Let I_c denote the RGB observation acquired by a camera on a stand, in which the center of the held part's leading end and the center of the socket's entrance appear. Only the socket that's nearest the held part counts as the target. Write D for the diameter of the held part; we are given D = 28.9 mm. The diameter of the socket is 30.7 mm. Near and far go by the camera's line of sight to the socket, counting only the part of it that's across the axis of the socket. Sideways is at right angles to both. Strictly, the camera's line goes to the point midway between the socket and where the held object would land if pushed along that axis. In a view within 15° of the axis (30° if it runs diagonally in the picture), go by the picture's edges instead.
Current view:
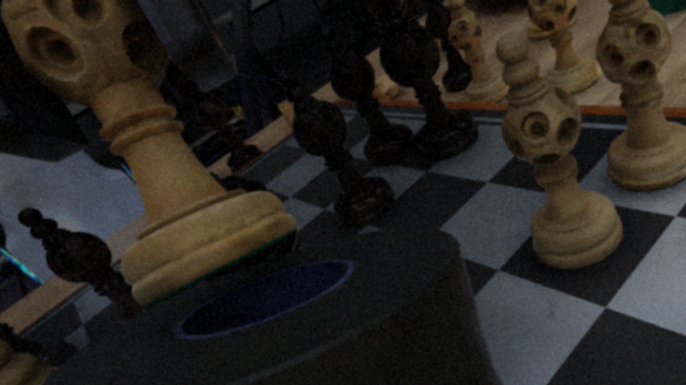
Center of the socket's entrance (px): [268, 293]
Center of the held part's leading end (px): [226, 268]
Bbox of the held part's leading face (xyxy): [144, 231, 299, 310]
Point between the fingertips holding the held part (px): [131, 111]
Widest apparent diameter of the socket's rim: 178 px
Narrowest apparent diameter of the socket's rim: 39 px
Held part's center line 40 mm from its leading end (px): [97, 56]
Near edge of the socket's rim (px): [279, 313]
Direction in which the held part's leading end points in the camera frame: [0.44, 0.88, 0.19]
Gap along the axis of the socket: 7 mm
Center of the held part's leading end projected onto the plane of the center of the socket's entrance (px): [241, 303]

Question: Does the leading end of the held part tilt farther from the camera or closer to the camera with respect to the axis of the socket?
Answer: Closer

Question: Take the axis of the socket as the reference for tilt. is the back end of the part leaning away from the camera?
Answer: yes

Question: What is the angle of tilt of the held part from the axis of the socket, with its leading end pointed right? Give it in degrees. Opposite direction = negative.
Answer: +8

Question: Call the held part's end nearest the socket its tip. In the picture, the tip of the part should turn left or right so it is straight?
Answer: left

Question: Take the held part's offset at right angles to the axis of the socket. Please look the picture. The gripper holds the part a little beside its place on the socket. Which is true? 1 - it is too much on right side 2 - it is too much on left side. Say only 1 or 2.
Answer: 2

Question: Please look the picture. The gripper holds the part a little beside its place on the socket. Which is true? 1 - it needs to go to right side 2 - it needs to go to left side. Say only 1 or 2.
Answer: 1
